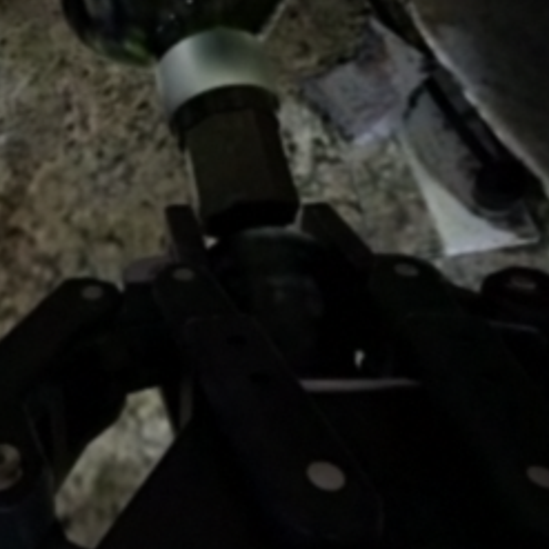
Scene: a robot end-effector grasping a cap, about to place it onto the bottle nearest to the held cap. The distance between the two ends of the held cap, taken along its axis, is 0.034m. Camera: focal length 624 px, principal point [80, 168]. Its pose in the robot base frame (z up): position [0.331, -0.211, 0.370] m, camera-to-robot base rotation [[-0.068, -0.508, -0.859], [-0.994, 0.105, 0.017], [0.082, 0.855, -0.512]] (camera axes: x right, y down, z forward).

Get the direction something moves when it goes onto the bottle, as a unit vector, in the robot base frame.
[0.00, 0.00, -1.00]
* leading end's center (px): [259, 265]
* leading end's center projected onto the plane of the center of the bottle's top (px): [249, 225]

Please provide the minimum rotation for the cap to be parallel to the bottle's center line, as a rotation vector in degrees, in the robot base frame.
[4, -12, 0]
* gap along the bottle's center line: 11.0 mm
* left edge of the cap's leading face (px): [197, 276]

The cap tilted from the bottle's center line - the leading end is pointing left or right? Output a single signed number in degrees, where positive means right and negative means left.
1

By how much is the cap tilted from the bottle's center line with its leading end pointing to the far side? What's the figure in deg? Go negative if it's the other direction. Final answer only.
13
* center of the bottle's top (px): [249, 220]
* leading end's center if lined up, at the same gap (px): [259, 261]
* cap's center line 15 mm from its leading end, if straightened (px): [274, 325]
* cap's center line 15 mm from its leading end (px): [271, 320]
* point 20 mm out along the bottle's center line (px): [268, 297]
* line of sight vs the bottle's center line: 66 degrees

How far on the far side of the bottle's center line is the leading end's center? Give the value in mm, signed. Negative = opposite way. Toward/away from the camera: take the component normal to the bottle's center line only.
2.6
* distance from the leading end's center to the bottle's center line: 2.6 mm
